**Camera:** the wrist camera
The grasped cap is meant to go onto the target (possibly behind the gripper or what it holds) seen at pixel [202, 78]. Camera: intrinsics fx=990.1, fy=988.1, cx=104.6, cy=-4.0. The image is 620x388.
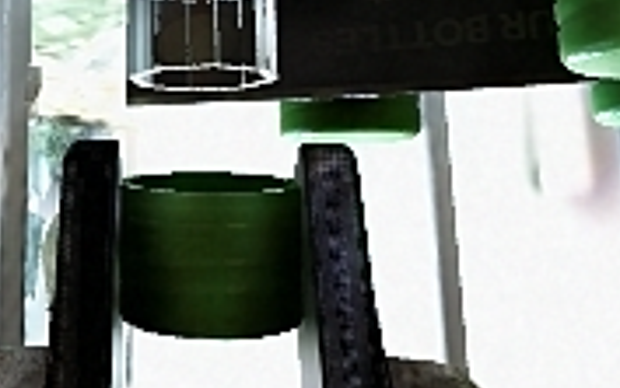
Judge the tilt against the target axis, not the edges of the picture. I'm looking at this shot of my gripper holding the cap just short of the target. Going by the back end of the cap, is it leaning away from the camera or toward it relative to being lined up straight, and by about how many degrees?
Away from the camera, 11°
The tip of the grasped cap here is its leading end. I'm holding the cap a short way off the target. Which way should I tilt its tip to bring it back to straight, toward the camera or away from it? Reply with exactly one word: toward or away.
away
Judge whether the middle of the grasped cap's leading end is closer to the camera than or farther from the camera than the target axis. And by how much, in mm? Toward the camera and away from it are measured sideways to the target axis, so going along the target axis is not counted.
Hard to tell from this view: somewhere between 6.0 mm closer and 6.0 mm farther. A closer look or another angle would help.
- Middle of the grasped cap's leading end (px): (209, 181)
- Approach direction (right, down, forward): [0.00, -0.97, 0.25]
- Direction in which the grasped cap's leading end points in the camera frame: [0.00, -1.00, 0.06]
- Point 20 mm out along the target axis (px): (206, 230)
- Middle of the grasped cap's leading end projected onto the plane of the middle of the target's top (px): (206, 79)
